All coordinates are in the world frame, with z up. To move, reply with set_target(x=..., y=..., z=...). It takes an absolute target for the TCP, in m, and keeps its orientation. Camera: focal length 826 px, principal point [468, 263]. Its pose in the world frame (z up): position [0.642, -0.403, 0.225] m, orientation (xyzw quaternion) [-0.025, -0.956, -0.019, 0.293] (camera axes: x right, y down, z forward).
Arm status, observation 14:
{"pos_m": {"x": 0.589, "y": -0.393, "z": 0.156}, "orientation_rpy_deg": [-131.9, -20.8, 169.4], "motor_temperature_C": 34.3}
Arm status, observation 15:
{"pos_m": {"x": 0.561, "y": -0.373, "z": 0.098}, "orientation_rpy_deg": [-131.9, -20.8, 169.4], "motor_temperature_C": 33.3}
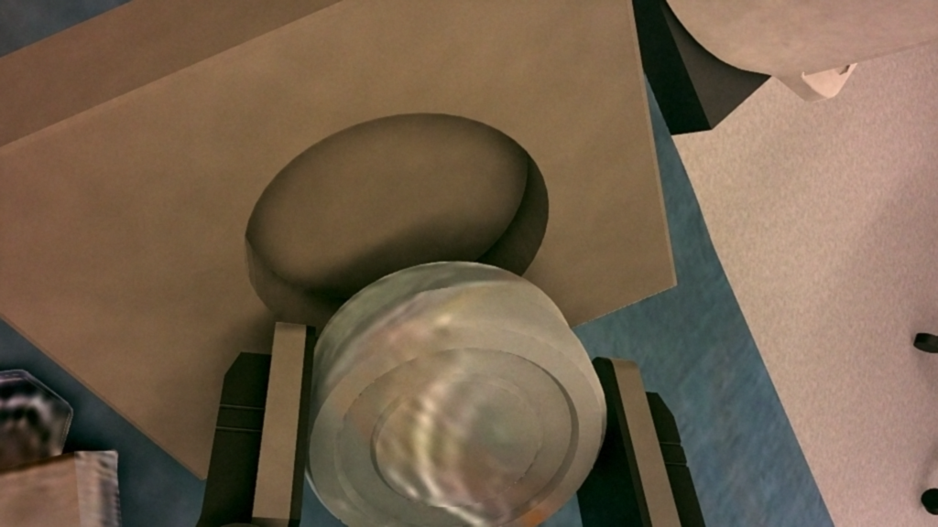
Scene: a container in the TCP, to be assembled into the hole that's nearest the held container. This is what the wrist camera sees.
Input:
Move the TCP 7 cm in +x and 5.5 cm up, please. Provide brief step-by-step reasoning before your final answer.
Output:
Now at {"x": 0.561, "y": -0.373, "z": 0.098}
Move by {"x": 0.070, "y": 0.000, "z": 0.055}
x: 0.561 + 0.070 = 0.631
y: -0.373 + 0.000 = -0.373
z: 0.098 + 0.055 = 0.153
=> set_target(x=0.631, y=-0.373, z=0.153)
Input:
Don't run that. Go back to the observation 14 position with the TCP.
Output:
set_target(x=0.589, y=-0.393, z=0.156)
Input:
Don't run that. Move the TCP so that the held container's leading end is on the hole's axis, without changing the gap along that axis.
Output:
set_target(x=0.572, y=-0.388, z=0.109)
